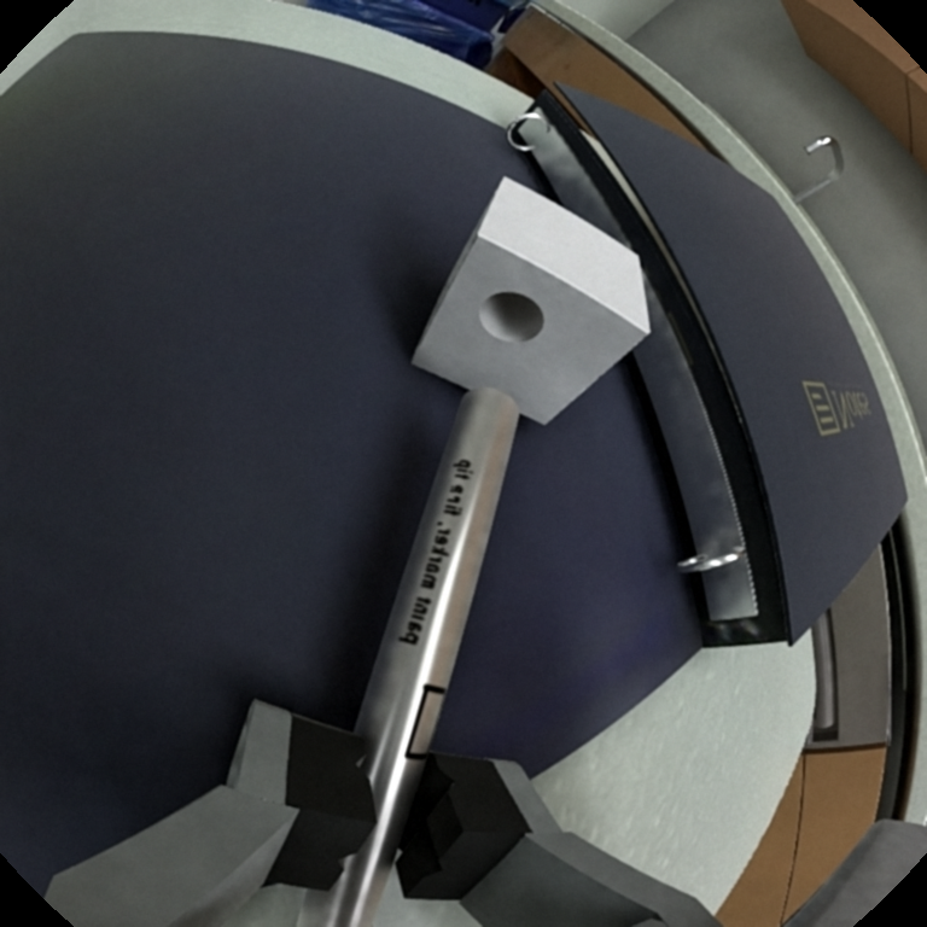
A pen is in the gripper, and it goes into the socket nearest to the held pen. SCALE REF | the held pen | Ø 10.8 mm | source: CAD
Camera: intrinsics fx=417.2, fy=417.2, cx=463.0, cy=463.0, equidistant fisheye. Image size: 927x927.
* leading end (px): [491, 403]
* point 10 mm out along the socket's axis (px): [503, 352]
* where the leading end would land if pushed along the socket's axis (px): [505, 344]
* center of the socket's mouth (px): [511, 318]
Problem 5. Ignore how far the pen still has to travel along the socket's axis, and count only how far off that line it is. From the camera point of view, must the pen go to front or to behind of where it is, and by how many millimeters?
To front, 7.5 mm
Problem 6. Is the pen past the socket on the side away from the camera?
Yes
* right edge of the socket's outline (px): [543, 326]
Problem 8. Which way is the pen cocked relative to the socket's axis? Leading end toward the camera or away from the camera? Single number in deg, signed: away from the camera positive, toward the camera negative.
0
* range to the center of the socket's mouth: 8.3 cm
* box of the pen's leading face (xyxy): [463, 383, 520, 421]
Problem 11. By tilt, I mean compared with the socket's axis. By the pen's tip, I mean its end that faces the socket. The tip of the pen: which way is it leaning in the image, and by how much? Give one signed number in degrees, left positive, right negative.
-2°
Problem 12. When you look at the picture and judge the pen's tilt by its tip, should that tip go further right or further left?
The tip should go further left.
